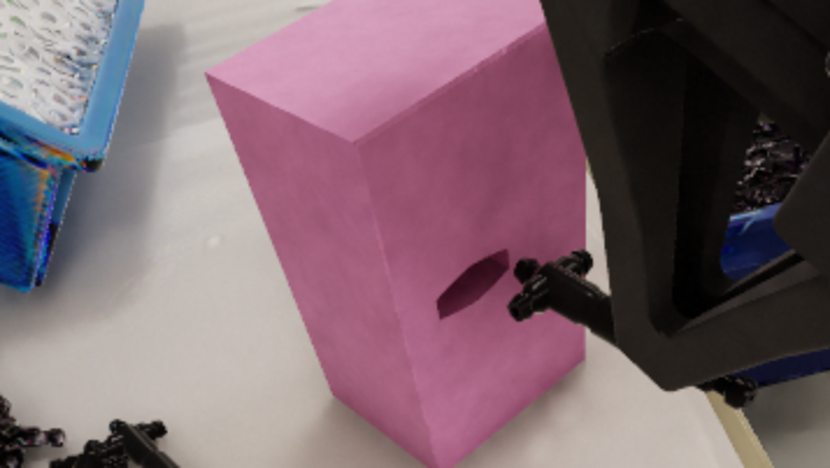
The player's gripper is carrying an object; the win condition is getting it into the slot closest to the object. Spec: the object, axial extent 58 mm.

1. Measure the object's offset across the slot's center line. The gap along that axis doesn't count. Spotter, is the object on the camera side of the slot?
No
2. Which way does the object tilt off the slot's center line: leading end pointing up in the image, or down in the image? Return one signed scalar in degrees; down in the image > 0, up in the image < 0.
-2
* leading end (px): (521, 268)
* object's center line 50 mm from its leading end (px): (714, 377)
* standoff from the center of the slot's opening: 9 mm
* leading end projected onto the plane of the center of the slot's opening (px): (493, 253)
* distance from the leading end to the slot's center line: 8 mm
